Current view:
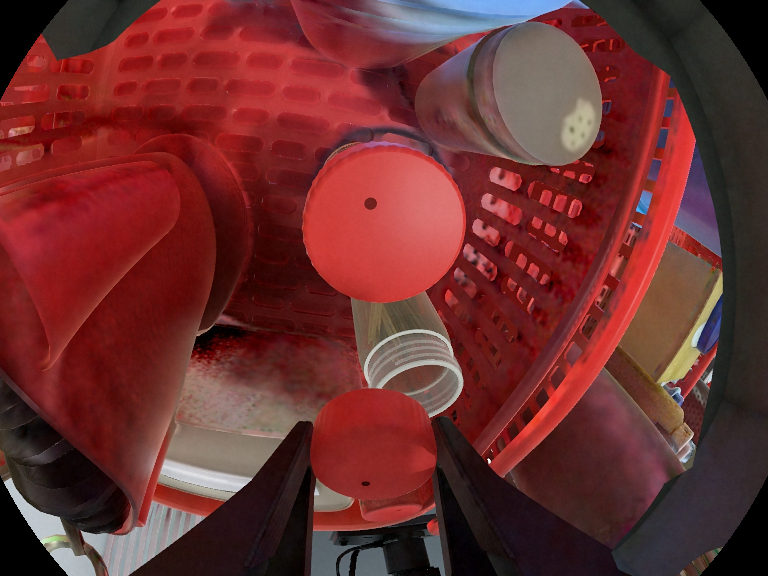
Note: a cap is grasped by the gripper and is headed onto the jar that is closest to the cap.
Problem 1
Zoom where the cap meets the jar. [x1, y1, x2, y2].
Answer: [280, 280, 570, 570]
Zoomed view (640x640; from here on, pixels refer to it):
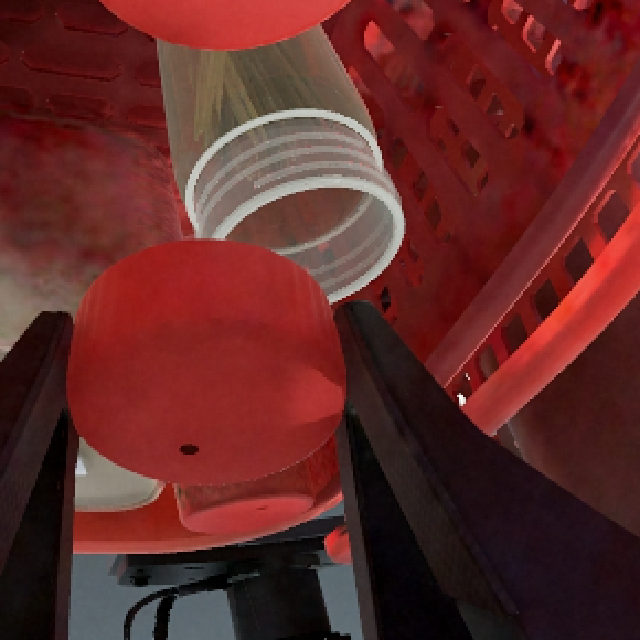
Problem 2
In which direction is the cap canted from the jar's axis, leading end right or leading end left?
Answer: Right
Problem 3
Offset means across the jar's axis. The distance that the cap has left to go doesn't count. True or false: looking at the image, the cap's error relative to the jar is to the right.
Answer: False
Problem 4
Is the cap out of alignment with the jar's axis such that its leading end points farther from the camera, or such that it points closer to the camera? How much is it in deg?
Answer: 14 degrees farther
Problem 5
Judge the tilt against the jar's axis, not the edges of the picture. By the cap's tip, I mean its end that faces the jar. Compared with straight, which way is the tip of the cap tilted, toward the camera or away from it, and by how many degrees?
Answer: Away from the camera, 14°
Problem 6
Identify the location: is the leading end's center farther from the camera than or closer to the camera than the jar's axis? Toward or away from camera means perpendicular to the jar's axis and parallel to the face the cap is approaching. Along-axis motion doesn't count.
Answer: Farther
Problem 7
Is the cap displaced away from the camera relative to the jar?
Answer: Yes
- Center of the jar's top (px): (308, 255)
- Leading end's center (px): (205, 340)
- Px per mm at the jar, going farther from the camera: 3.6
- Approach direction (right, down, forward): [-0.16, -0.48, 0.86]
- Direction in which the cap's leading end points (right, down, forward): [-0.05, -0.28, 0.96]
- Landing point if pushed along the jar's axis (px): (198, 302)
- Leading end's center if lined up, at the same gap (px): (320, 291)
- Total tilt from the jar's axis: 14 degrees
